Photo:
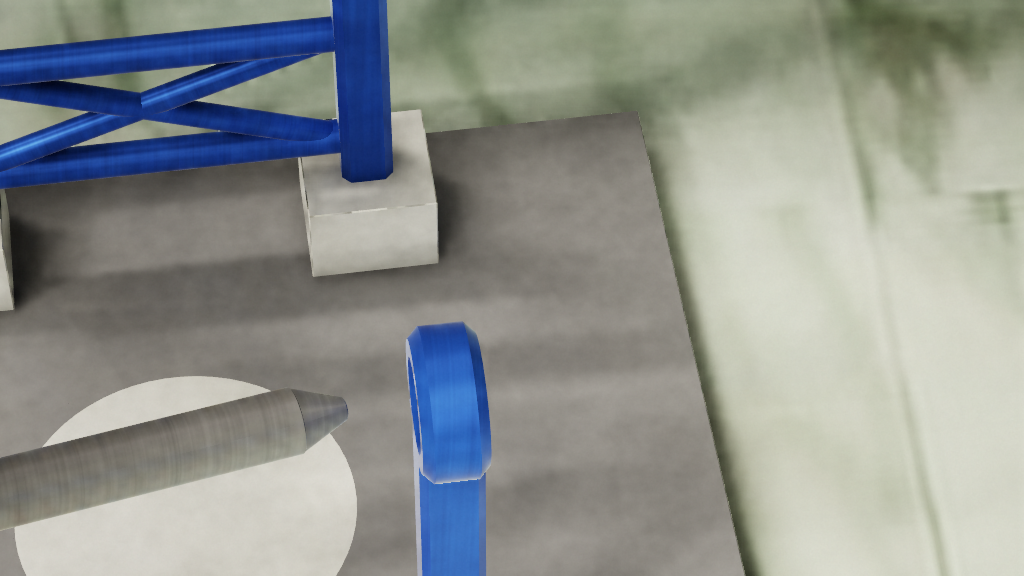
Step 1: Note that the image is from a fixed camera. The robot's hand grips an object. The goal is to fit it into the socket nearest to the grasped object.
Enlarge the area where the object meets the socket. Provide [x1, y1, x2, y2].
[160, 216, 520, 576]
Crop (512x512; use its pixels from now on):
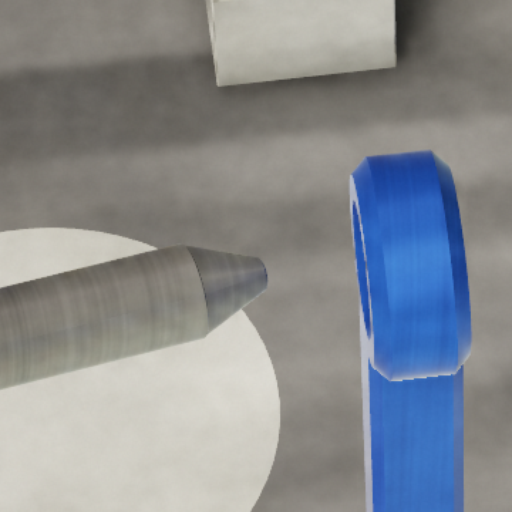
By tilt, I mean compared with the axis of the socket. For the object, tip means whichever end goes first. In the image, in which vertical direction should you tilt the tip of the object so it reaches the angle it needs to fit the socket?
Down
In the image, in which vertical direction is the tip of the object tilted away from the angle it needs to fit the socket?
Up
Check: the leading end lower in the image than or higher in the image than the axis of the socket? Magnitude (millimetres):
higher, 1.1 mm
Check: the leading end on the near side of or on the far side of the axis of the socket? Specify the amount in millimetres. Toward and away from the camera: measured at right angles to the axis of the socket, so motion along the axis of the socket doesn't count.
Hard to tell from this view: probably between 7.0 mm to the near side and 6.0 mm to the far side. I'd look again from closer, or from another side.
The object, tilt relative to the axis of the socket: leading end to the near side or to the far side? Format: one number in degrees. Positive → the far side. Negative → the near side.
12
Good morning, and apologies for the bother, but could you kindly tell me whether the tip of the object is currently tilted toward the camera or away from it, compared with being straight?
Away
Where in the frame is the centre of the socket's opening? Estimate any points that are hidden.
(361, 270)
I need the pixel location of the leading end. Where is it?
(263, 273)
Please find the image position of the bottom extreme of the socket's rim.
(369, 337)
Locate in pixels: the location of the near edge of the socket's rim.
(365, 270)
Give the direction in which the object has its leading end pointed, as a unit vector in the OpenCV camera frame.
[0.92, -0.22, 0.31]
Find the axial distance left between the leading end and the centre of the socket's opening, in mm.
12.2 mm
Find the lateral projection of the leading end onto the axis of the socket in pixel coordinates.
(263, 282)
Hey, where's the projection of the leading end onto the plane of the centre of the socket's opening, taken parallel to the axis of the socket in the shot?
(361, 262)
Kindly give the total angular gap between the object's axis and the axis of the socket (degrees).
14 deg
